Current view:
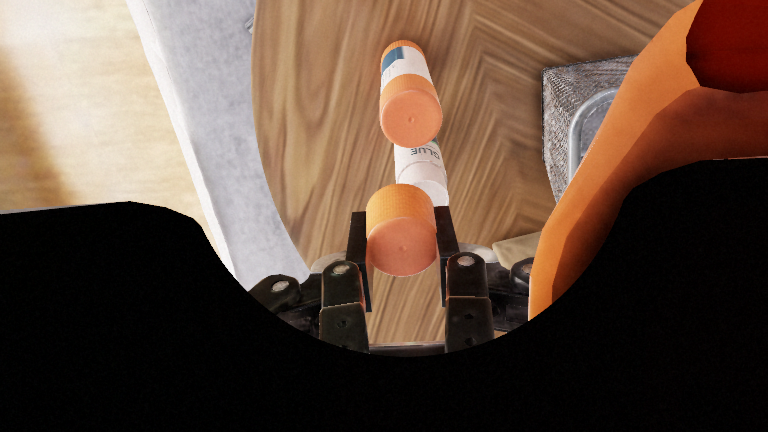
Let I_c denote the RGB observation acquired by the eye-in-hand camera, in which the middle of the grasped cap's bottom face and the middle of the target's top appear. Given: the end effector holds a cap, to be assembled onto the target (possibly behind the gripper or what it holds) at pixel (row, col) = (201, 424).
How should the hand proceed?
Move the cap 11.3 mm right and 17.6 mm to the far side. Then push it straight on.
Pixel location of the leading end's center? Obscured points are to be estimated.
[400, 213]
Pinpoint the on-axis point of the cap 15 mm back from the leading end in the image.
[401, 234]
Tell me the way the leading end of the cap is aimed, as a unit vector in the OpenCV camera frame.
[-0.01, -0.52, 0.85]
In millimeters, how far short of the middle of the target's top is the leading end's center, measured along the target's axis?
38.0 mm
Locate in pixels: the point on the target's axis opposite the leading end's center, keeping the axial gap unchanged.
[431, 246]
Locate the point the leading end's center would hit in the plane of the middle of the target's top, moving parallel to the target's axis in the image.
[397, 172]
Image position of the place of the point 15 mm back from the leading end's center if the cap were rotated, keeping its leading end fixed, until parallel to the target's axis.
[401, 233]
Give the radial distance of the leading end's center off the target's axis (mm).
20.9
